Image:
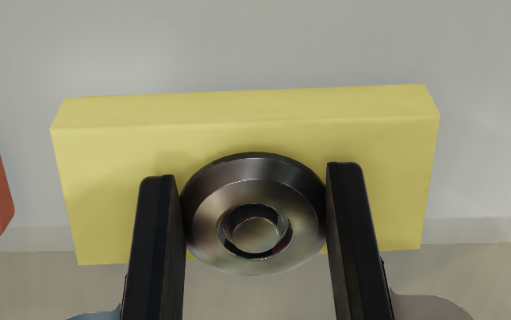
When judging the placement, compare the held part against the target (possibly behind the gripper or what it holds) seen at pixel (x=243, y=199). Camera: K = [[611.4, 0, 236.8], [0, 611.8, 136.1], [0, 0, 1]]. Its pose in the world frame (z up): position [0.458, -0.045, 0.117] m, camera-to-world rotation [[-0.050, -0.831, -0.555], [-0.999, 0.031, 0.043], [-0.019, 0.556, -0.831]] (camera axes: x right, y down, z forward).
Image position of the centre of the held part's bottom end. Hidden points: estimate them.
(254, 214)
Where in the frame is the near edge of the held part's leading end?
(255, 150)
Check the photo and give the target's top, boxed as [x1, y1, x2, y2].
[40, 118, 442, 266]
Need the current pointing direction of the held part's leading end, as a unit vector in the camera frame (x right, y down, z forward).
[0.01, -0.55, 0.83]
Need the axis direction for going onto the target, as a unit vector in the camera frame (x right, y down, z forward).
[0.02, -0.56, 0.83]
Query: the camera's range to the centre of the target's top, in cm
13.0 cm
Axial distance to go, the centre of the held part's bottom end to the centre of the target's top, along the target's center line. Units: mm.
2.2 mm
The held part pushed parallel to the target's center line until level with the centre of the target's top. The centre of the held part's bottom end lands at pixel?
(254, 208)
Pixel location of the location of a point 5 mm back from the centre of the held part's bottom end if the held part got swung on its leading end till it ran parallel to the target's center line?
(254, 231)
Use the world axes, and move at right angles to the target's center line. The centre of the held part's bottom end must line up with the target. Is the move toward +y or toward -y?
+y
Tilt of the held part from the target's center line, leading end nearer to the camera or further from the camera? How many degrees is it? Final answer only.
0°
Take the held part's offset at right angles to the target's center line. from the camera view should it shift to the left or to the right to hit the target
to the left
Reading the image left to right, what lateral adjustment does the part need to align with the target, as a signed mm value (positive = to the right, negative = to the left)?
-2.4 mm
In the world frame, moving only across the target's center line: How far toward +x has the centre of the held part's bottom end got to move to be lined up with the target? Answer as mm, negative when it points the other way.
2.5
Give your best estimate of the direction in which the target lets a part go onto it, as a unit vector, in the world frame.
[0.00, 0.00, -1.00]
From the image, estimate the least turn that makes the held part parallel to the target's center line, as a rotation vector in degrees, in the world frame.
[-1, 0, 0]
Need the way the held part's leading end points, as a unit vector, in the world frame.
[0.00, 0.01, -1.00]
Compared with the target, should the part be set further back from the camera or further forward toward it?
Further forward
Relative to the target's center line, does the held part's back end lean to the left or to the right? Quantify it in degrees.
right, 1°
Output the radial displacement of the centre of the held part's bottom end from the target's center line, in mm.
3.4 mm
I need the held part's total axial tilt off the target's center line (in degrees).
1°
